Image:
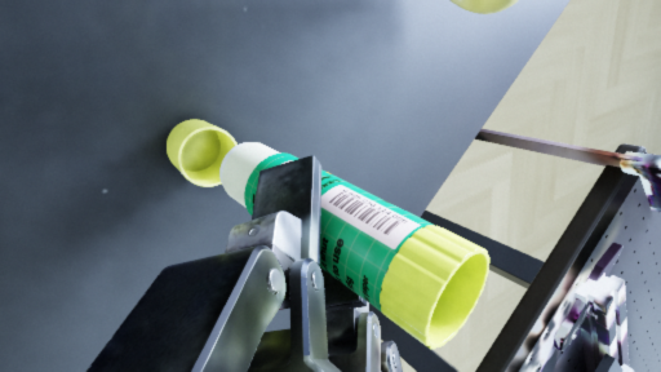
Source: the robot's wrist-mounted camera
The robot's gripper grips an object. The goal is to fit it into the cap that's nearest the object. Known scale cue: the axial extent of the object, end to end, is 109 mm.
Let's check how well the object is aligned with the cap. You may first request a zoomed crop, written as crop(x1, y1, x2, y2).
crop(60, 0, 400, 340)
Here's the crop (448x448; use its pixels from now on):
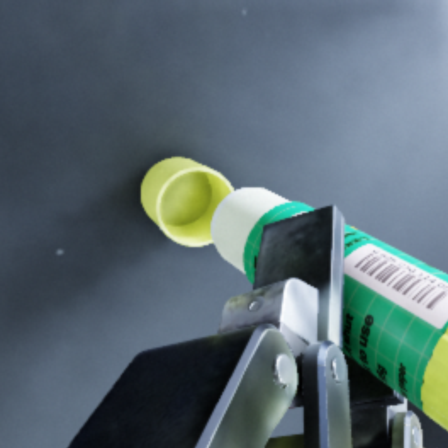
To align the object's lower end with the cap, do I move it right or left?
Left
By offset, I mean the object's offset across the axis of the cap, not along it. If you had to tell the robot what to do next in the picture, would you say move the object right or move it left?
I'd say move it left.
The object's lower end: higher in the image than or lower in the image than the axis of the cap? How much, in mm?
0.0 mm
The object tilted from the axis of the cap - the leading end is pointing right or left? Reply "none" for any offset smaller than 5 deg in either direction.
Left
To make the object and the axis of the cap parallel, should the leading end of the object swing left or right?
Right
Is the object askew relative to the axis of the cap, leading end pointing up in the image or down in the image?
Up
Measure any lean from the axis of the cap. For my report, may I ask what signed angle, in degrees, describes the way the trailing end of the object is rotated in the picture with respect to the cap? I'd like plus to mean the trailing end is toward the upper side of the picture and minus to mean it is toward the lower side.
-7°
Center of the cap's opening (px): x=198, y=207
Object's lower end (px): x=243, y=222
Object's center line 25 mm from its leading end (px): x=285, y=248
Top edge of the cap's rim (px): x=194, y=170
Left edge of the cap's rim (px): x=159, y=212
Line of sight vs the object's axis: 37 deg
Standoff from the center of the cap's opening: 28.2 mm
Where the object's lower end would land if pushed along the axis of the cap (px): x=216, y=205
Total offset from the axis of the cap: 7.1 mm
